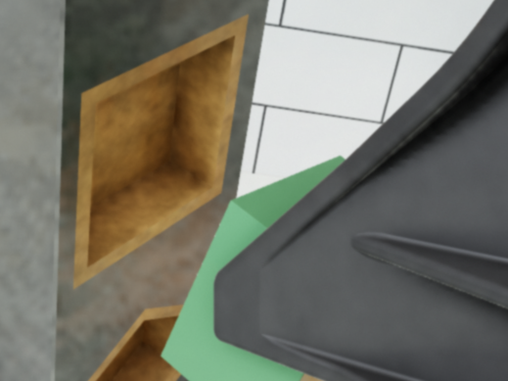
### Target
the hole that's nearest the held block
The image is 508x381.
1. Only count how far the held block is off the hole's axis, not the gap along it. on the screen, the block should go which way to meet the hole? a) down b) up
b
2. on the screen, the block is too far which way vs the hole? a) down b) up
a
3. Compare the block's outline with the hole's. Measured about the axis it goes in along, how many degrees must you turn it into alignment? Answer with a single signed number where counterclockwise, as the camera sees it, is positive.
+12 degrees
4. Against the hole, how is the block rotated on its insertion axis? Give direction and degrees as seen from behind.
Clockwise 12°
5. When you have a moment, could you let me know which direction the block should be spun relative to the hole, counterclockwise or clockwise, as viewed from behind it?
Counterclockwise
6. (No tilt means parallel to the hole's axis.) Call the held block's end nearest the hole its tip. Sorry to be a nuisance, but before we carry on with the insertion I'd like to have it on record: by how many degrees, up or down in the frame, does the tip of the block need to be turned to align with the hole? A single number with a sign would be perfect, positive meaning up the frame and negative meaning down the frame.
-6°
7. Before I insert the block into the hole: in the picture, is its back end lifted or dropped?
Dropped
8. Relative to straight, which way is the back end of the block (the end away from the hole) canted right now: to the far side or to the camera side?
Far side
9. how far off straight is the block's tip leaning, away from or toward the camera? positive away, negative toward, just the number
-4°
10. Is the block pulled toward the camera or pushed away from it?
pushed
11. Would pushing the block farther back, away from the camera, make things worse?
Yes
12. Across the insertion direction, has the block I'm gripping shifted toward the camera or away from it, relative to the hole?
It has shifted away from the camera.
